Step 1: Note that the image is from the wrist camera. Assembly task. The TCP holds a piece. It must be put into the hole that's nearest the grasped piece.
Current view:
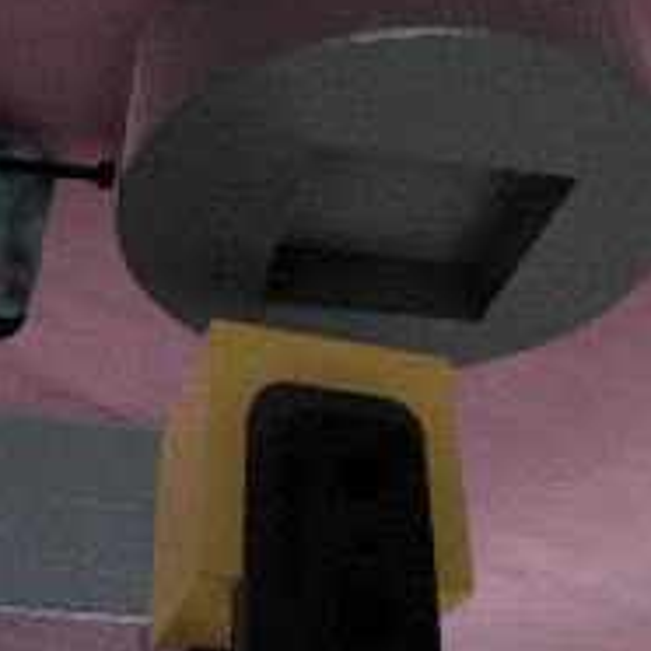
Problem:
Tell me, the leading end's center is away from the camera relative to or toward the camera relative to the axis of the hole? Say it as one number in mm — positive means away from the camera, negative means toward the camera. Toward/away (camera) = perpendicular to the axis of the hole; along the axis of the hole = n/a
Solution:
5.6
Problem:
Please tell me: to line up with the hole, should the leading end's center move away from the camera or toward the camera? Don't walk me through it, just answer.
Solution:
Toward
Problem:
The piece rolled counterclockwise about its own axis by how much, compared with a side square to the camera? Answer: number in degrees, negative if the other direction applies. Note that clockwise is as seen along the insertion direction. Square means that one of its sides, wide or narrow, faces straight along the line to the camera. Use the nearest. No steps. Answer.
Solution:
-18
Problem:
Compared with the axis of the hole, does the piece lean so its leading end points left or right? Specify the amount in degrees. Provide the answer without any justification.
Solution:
0°
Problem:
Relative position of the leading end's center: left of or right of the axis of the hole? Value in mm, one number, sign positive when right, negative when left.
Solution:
-17.4
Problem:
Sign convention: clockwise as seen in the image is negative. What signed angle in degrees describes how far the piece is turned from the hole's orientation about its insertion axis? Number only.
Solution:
-6
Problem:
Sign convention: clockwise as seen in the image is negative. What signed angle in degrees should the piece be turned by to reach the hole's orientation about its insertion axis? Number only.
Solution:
6
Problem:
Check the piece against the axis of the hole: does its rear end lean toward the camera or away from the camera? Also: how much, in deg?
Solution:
Toward, 4°
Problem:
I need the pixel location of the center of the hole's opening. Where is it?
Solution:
(407, 244)
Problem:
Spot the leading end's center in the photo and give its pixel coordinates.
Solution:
(295, 402)
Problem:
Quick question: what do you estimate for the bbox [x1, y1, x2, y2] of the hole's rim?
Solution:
[258, 141, 578, 322]
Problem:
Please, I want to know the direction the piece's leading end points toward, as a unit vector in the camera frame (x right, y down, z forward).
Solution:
[-0.05, -0.77, 0.64]
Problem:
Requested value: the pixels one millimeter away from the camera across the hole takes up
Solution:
3.8
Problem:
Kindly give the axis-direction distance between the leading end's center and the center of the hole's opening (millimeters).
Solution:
22.2 mm
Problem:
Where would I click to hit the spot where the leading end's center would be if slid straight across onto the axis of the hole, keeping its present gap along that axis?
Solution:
(420, 378)
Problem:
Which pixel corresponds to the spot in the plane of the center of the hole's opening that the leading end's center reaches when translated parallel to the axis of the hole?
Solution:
(293, 271)
